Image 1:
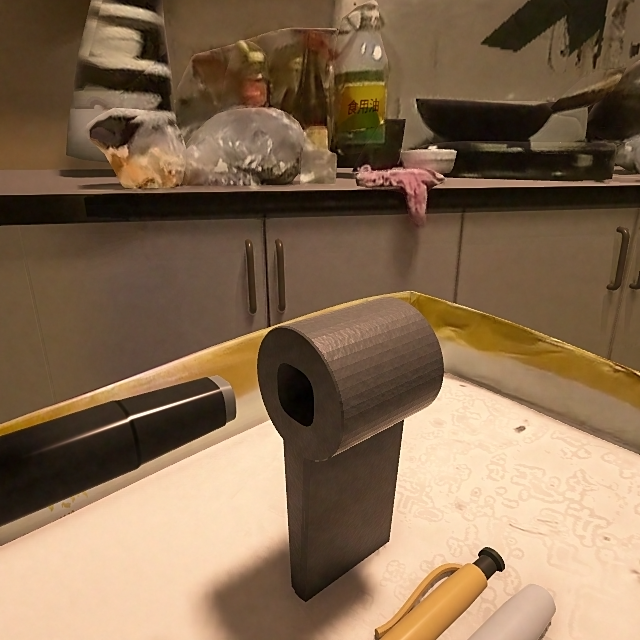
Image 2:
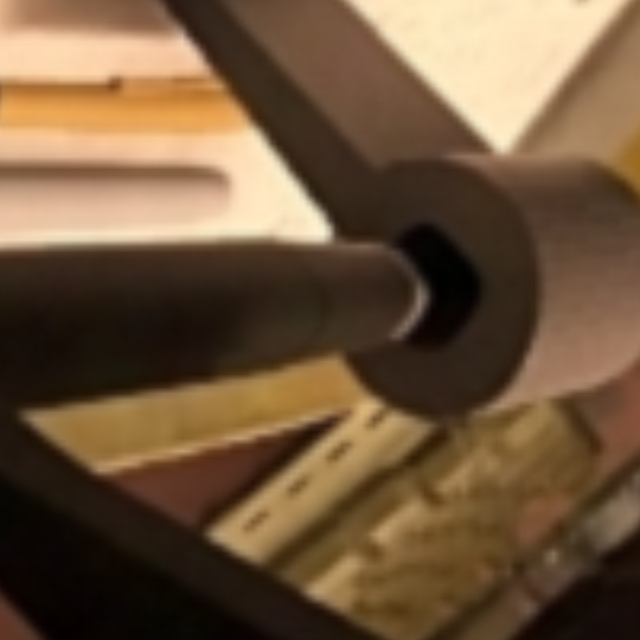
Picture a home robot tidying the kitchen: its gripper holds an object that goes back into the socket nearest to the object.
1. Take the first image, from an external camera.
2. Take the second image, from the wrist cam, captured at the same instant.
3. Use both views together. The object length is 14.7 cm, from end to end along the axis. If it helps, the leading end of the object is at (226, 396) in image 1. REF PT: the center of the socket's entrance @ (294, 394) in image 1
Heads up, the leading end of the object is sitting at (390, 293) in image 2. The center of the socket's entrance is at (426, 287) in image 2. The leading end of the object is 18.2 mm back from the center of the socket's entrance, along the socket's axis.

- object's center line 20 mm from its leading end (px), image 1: (150, 425)
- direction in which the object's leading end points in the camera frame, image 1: [0.77, -0.24, 0.59]
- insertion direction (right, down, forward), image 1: [0.77, -0.22, 0.60]
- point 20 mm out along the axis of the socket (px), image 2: (346, 298)
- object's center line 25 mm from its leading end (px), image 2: (275, 304)
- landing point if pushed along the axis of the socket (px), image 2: (461, 283)
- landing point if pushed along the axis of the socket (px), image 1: (284, 375)

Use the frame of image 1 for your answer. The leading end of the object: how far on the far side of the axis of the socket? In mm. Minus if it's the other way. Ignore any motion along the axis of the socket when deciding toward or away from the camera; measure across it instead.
1.8

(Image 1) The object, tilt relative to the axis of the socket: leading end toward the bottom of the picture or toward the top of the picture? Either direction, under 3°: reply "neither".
neither

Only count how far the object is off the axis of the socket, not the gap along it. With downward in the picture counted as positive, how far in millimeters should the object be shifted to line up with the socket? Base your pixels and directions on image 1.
+5.8 mm
